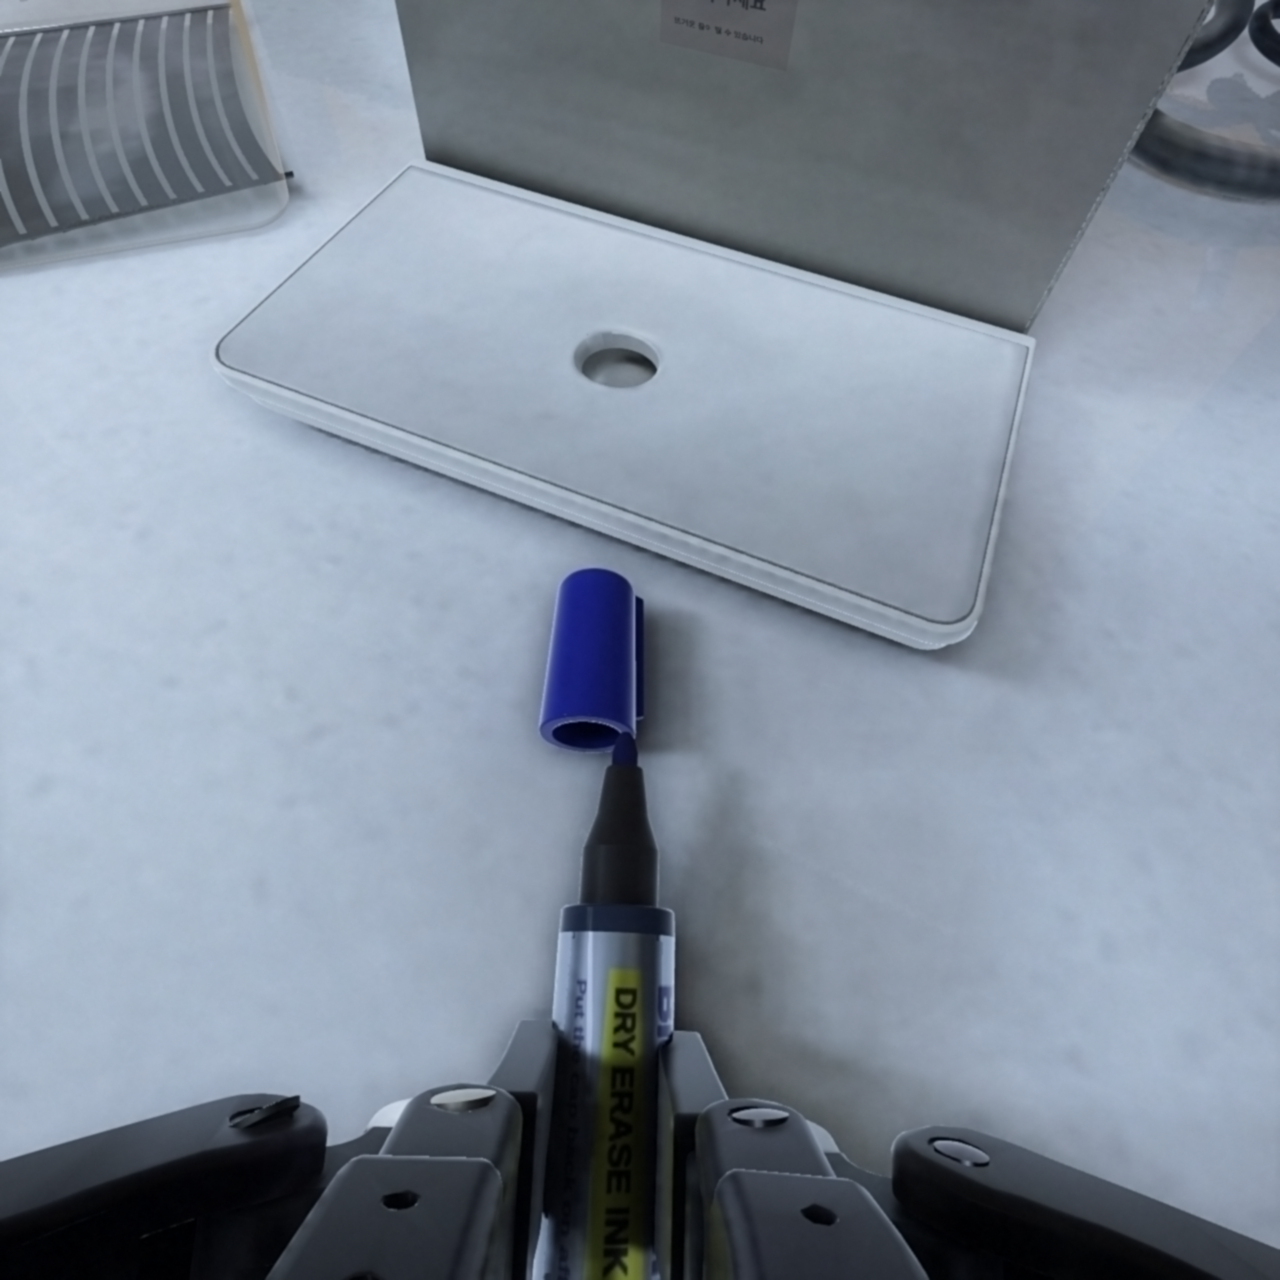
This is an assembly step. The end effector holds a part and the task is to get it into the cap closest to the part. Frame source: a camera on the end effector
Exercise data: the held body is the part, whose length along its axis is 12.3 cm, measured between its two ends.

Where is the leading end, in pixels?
[626, 731]
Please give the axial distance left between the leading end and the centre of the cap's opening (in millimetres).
3
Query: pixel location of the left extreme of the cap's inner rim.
[551, 733]
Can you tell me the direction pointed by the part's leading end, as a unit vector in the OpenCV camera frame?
[0.04, -0.91, 0.42]
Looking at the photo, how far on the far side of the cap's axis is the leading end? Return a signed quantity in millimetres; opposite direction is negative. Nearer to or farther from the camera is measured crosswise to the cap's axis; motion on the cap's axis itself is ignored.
-9
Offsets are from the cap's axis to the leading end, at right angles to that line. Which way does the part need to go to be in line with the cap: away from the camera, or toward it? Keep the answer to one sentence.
It needs to go away from the camera.
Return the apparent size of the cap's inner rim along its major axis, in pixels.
71
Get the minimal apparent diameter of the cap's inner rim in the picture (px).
27
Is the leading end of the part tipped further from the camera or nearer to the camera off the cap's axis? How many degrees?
5.2° nearer
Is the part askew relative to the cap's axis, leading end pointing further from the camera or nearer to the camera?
Nearer
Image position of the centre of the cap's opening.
[587, 735]
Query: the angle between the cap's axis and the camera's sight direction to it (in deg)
67.4
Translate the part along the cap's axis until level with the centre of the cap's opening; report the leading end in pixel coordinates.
[626, 717]
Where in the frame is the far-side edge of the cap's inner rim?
[587, 748]
